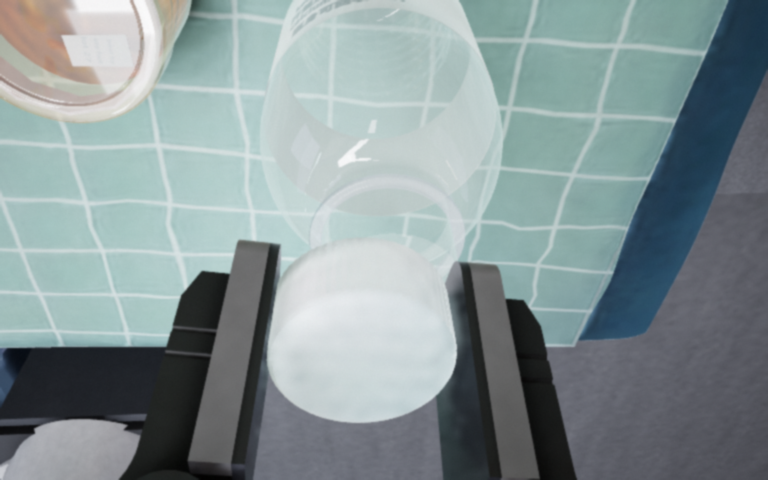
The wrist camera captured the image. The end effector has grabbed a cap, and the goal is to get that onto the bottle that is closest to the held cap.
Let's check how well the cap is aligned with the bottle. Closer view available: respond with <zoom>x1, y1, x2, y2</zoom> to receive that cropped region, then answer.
<zoom>180, 50, 550, 420</zoom>
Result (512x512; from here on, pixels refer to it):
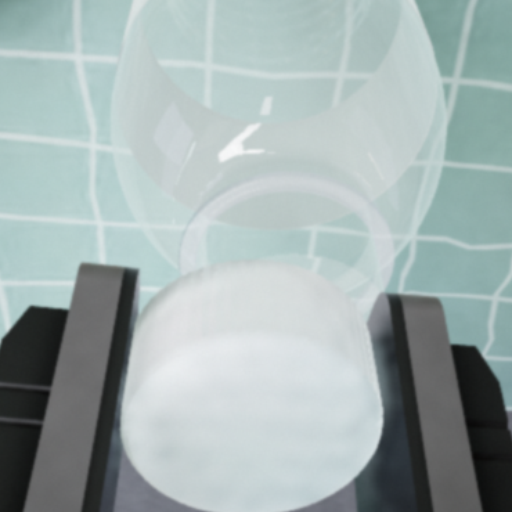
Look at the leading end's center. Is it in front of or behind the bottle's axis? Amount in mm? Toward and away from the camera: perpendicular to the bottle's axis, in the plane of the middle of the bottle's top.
in front, 0.9 mm
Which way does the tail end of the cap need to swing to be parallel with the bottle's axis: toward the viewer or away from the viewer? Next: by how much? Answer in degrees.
away, 4°
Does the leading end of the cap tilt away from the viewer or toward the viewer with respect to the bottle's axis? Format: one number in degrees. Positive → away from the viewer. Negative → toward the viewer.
4
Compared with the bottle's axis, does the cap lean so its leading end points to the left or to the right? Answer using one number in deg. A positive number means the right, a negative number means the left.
-1
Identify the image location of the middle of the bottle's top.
[290, 330]
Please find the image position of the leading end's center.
[250, 355]
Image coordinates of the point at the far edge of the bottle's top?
[291, 395]
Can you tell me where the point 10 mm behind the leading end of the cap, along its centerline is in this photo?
[252, 413]
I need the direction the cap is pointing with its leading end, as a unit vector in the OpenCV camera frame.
[-0.05, -0.59, 0.81]
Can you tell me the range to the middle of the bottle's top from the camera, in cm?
10.8 cm
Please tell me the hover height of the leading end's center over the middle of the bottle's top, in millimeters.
5.1 mm
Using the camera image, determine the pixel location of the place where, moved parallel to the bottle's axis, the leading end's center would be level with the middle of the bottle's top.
[250, 326]
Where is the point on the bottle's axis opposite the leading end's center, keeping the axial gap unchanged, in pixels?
[292, 358]
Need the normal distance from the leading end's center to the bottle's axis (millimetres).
5.4 mm
